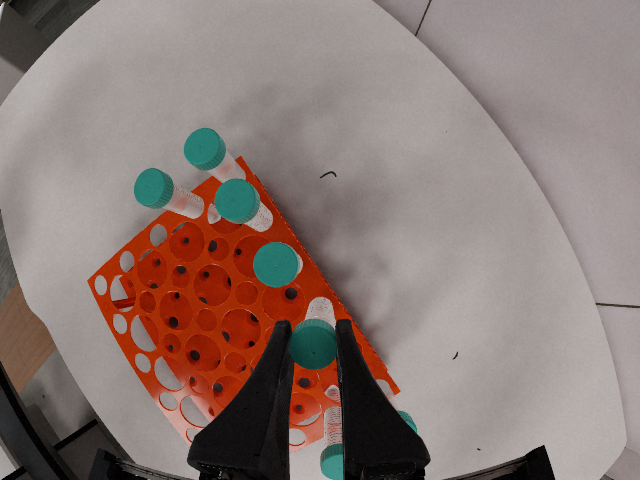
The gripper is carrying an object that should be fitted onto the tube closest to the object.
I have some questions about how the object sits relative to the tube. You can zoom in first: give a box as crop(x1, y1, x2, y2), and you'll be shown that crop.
crop(260, 290, 360, 390)
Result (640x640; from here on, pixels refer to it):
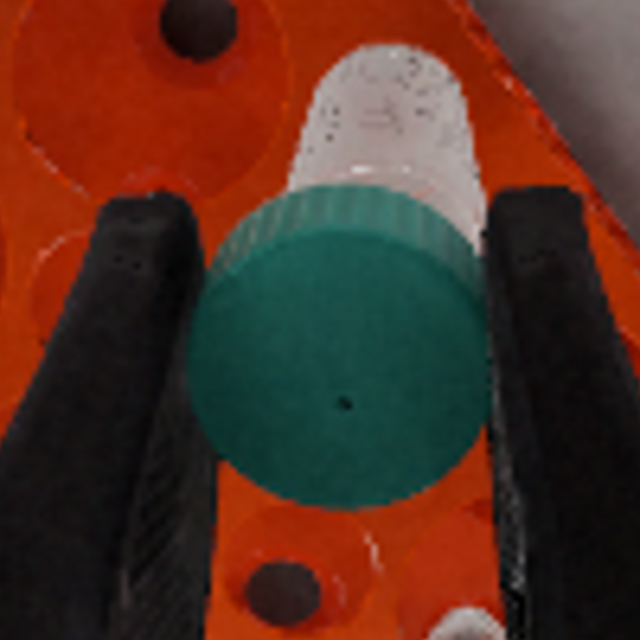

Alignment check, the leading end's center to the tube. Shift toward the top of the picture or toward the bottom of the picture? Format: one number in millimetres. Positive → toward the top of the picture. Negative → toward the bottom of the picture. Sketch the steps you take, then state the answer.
Leading end at (347, 321), tube at (381, 268)
Gap along the axis ≈ 2.1 mm
Pushed straight on, it lands at (348, 313)
Its miss has a component of 45.4 px toward the bottom of the picture
Scale that way ≈ 13.14 px/mm
Offset = 45.4 / 13.14 = 3.5 mm
So: 3.5

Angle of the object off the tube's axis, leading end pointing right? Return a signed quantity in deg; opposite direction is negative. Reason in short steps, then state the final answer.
Leading end at (347, 321)
10 mm back along its center line: (341, 373)
If it were straight, that would be at (343, 360)
The difference has a component of 2.8 px left
At about 15.05 px/mm, that's 2.8 / 15.05 = 0.2 mm
Its back end leans asin(0.2 / 10) = 1° that way, so its leading end points right
So: 1

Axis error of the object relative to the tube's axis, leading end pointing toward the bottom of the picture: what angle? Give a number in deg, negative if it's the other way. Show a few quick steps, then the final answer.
Leading end at (347, 321)
10 mm back along its center line: (341, 373)
If it were straight, that would be at (343, 360)
The difference has a component of 13.7 px toward the bottom of the picture
At about 14.11 px/mm, that's 13.7 / 14.11 = 1.0 mm
Its back end leans asin(1.0 / 10) = 6° that way, so its leading end points toward the top of the picture
So: -6

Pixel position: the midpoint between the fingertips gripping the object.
(348, 263)

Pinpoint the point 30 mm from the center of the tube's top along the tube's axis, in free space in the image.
(376, 390)
